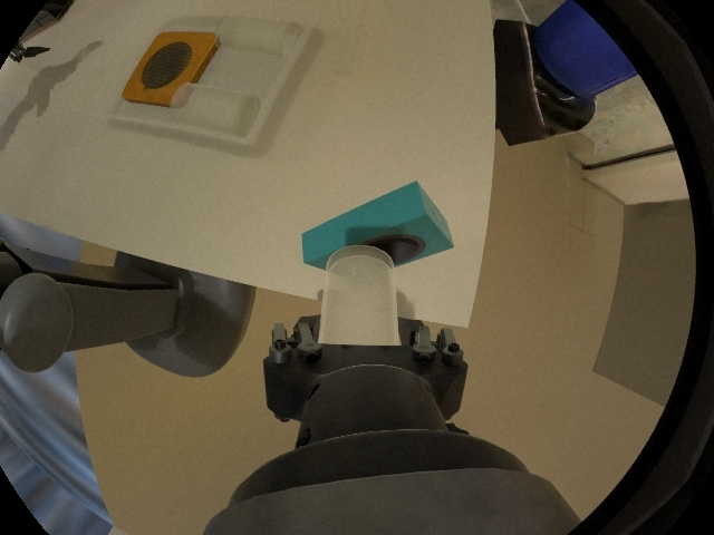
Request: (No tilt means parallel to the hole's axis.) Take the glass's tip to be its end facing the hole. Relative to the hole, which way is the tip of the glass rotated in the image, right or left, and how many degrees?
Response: Right, 7 degrees

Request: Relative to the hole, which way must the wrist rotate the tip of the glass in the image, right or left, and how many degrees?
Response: Left, 7 degrees

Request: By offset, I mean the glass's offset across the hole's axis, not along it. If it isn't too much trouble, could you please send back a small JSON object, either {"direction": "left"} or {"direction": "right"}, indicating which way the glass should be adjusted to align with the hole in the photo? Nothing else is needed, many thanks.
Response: {"direction": "right"}

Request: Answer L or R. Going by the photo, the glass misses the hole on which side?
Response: L

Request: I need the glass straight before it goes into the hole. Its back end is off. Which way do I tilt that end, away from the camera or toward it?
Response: Away from the camera.

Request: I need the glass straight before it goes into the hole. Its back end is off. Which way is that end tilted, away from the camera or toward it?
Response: Toward the camera.

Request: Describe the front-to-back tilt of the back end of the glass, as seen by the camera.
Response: Leaning toward the camera
